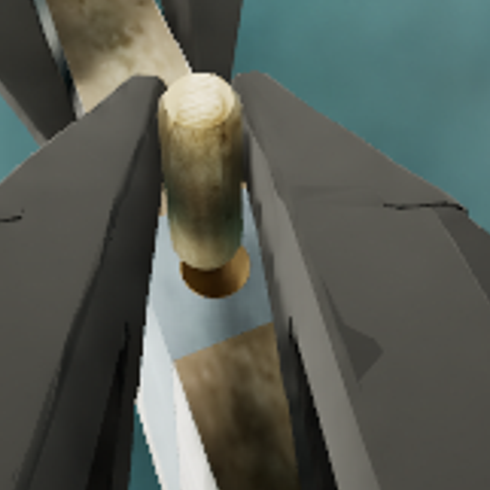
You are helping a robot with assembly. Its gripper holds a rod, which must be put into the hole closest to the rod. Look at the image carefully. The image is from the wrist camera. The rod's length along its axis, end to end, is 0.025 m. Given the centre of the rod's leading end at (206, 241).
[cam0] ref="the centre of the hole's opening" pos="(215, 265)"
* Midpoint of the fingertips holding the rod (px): (199, 102)
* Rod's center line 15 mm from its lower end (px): (202, 161)
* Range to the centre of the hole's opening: 10.8 cm
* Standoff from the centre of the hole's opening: 5 mm
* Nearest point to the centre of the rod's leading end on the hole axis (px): (214, 238)
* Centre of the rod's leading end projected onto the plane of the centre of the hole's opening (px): (208, 268)
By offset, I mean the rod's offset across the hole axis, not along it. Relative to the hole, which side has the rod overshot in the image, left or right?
Left
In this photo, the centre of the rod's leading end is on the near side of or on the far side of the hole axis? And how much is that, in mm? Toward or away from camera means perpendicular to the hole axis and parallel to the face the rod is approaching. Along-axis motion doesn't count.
0 mm
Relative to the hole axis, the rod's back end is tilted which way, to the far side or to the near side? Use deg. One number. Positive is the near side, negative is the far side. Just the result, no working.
6
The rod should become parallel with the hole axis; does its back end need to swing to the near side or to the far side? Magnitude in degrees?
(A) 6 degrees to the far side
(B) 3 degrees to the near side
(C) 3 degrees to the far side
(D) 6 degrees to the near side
A
